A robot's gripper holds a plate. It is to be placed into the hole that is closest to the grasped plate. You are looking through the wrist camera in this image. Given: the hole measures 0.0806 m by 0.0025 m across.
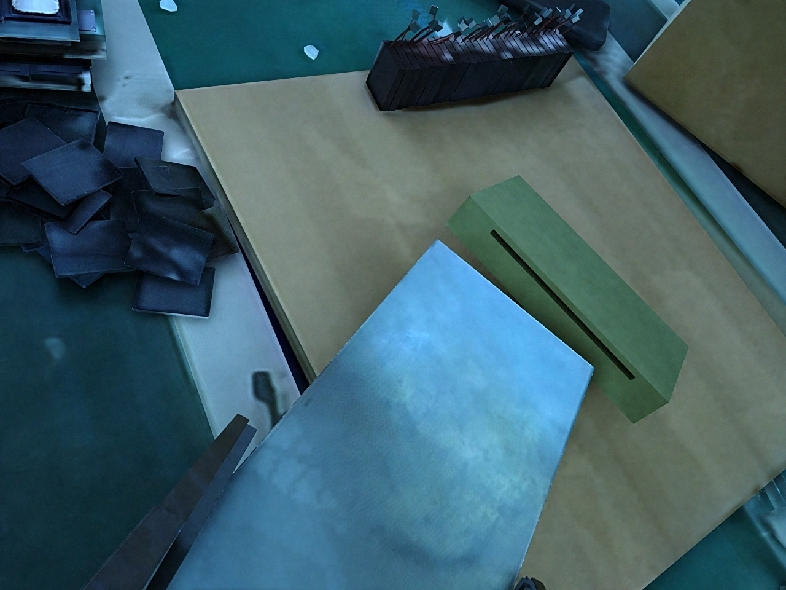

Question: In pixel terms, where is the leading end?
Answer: (515, 303)

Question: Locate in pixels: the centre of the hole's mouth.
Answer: (560, 303)

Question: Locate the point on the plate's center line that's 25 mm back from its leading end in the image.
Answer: (492, 342)

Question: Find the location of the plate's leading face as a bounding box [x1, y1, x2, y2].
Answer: [436, 238, 594, 369]

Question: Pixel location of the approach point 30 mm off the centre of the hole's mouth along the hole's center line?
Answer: (534, 329)

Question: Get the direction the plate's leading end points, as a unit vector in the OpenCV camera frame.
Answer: [0.47, -0.55, 0.69]

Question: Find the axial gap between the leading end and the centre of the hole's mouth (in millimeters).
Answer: 15.3

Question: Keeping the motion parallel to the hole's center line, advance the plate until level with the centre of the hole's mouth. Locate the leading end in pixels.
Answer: (528, 291)

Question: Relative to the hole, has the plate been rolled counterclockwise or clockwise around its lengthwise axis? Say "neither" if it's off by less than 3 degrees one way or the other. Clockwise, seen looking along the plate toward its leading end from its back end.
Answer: neither

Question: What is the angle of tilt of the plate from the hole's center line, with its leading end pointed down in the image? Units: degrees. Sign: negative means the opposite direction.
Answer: -15

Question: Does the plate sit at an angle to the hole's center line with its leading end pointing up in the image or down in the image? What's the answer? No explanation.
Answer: up

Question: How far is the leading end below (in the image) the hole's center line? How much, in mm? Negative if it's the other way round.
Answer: -2.1

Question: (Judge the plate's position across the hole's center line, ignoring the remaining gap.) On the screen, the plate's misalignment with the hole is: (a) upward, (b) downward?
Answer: (a) upward

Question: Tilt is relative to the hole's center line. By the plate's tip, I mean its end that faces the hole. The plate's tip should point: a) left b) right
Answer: b

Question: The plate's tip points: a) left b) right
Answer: a

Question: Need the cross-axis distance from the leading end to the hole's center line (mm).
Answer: 13.6
